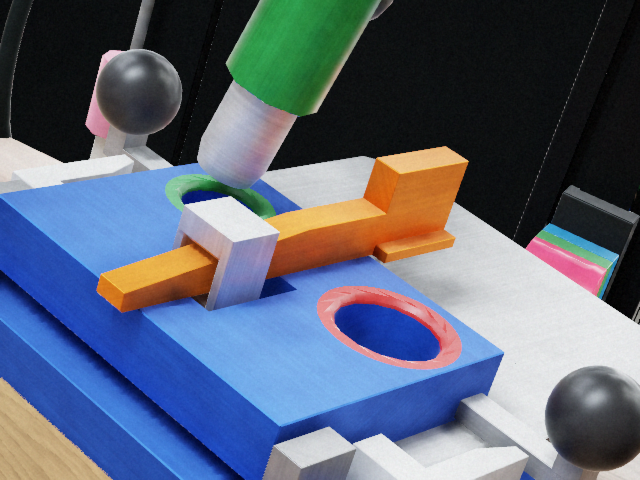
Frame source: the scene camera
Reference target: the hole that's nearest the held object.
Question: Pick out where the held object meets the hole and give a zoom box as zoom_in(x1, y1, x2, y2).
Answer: zoom_in(90, 0, 470, 380)
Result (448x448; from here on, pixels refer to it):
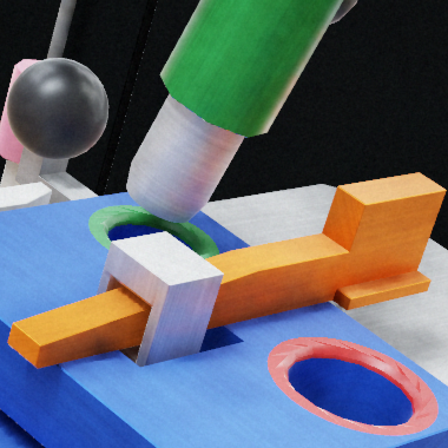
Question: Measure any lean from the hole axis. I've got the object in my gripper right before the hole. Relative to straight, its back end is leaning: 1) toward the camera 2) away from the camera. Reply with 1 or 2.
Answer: 2
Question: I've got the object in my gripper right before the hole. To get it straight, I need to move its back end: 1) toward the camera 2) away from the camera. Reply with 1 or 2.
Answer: 1
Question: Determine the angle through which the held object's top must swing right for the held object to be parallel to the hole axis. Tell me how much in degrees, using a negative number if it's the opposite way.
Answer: -12
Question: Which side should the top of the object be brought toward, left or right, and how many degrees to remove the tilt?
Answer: Left, 12°
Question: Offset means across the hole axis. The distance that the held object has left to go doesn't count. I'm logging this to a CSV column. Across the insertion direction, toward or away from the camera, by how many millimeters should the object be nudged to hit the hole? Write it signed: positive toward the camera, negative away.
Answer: 3
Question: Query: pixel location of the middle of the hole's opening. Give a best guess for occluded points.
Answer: [154, 238]
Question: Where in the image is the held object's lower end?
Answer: [157, 203]
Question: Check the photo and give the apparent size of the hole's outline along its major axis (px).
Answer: 100
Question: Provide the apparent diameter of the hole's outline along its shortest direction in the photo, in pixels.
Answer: 43
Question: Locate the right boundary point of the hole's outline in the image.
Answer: [202, 252]
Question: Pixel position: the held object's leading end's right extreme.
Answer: [191, 220]
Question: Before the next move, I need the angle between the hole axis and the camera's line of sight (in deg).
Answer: 65
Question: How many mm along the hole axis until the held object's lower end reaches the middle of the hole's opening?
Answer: 6 mm
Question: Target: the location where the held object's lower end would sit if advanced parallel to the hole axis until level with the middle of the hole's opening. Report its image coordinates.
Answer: [150, 229]
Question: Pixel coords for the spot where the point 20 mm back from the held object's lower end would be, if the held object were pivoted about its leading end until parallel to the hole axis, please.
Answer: [183, 113]
